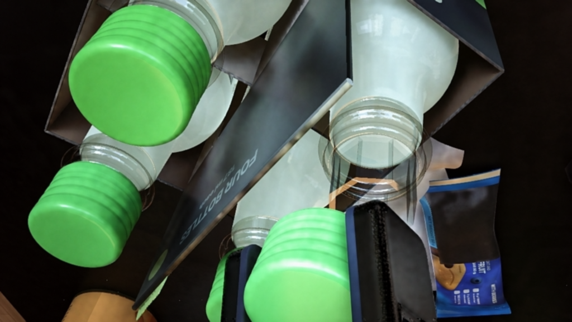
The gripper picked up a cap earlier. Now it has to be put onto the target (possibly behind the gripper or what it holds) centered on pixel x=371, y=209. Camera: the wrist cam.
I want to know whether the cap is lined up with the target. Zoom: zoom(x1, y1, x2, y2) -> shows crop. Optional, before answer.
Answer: zoom(170, 82, 410, 322)
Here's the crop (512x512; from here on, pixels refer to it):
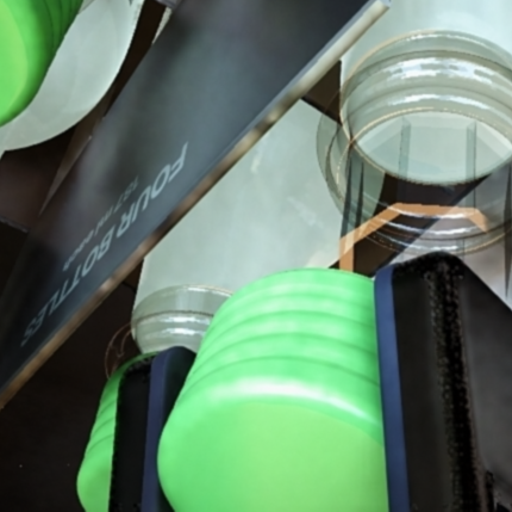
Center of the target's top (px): (430, 272)
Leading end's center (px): (331, 369)
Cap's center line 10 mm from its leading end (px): (310, 439)
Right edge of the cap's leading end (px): (461, 392)
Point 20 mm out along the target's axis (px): (422, 430)
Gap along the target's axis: 12.8 mm
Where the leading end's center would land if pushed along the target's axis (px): (343, 275)
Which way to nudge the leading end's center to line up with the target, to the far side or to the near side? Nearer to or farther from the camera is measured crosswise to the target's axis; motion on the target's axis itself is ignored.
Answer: Near side
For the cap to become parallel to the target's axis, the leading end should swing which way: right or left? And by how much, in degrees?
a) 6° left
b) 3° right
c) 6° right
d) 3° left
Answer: a
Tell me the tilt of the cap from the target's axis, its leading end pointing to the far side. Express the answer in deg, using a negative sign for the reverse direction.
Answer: 10
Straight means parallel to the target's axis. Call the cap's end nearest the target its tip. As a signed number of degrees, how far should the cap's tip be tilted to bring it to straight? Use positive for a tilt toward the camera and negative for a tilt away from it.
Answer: +10°
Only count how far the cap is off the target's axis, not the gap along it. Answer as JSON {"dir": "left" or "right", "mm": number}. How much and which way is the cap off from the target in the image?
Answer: {"dir": "left", "mm": 9.0}
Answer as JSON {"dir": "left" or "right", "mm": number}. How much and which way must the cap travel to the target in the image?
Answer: {"dir": "right", "mm": 9.0}
